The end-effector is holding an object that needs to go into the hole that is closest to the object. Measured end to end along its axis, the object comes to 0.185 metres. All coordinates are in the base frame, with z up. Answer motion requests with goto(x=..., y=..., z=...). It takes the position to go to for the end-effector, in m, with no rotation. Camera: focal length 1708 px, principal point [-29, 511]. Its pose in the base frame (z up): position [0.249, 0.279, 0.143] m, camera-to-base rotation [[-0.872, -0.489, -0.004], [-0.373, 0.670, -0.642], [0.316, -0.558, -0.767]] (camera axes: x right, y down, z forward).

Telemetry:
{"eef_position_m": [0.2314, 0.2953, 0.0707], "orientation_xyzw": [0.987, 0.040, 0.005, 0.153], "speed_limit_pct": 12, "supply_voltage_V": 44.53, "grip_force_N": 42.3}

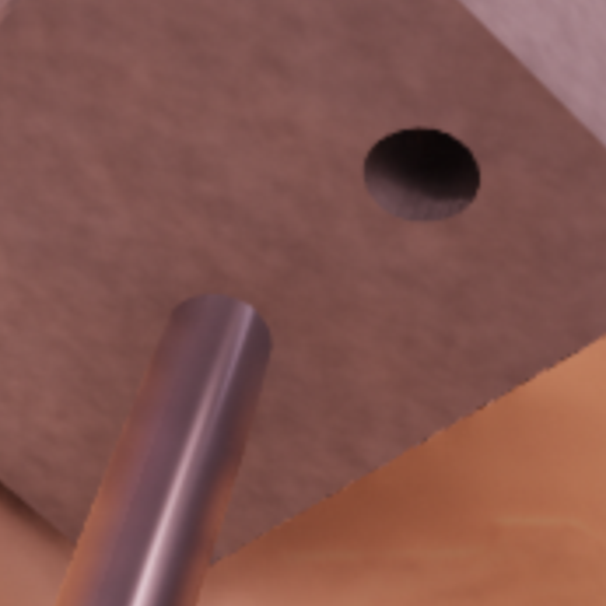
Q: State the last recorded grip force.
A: 42.3 N
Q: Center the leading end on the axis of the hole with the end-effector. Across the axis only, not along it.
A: goto(x=0.2222, y=0.2953, z=0.0728)
